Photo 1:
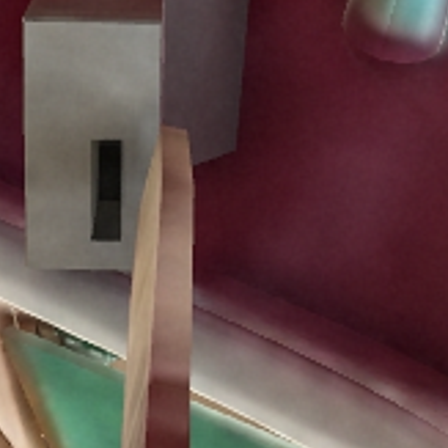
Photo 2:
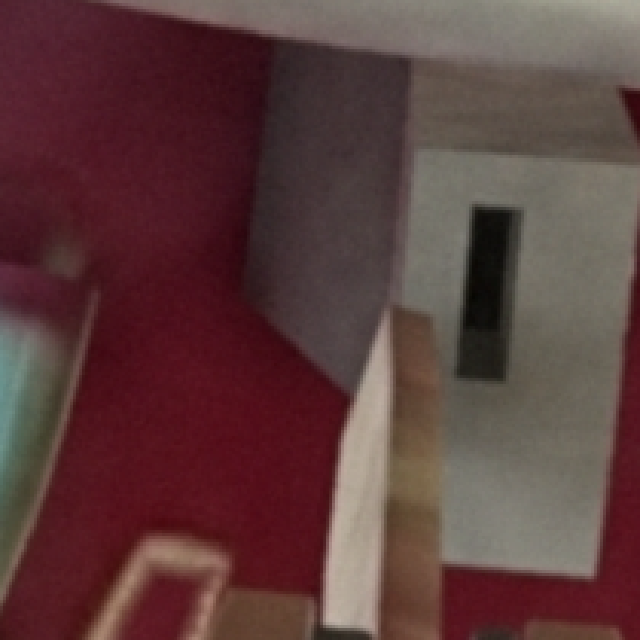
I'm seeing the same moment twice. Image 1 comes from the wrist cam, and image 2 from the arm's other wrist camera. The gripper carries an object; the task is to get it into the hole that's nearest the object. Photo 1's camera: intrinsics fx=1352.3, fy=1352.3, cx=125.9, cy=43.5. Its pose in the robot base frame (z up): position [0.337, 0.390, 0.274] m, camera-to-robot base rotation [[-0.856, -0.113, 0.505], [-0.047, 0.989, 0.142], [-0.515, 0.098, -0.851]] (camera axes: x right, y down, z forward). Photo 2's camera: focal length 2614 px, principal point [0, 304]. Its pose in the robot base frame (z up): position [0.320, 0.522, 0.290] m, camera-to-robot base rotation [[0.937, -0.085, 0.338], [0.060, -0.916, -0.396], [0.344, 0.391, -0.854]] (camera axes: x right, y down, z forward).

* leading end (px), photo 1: [163, 168]
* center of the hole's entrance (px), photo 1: [106, 190]
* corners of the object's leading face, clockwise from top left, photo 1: [160, 123], [187, 129], [165, 213], [139, 207]
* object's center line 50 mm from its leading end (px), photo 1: [156, 347]
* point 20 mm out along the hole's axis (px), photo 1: [98, 247]
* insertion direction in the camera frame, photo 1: [0.04, -0.26, 0.97]
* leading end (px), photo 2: [387, 376]
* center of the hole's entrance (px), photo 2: [489, 294]
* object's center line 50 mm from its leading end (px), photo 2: [382, 594]
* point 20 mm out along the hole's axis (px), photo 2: [496, 363]
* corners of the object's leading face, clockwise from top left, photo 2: [388, 300], [432, 313], [385, 451], [342, 437]
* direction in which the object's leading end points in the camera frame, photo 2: [0.15, -0.26, 0.95]
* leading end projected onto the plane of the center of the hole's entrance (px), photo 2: [387, 353]
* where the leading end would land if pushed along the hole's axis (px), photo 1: [163, 152]
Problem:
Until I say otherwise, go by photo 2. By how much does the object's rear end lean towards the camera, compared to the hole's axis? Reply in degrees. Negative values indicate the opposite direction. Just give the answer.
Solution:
+1
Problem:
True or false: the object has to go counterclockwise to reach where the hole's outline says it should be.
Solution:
True.
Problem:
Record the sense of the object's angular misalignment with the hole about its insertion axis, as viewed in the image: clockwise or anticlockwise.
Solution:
clockwise
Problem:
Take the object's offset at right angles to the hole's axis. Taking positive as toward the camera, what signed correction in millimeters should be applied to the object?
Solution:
+4.8 mm
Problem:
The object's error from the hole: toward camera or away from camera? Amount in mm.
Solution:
Away from camera, 4.8 mm.
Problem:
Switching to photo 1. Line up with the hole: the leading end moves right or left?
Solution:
left
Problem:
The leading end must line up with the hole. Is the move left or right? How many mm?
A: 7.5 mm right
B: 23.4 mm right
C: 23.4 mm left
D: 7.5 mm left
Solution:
D
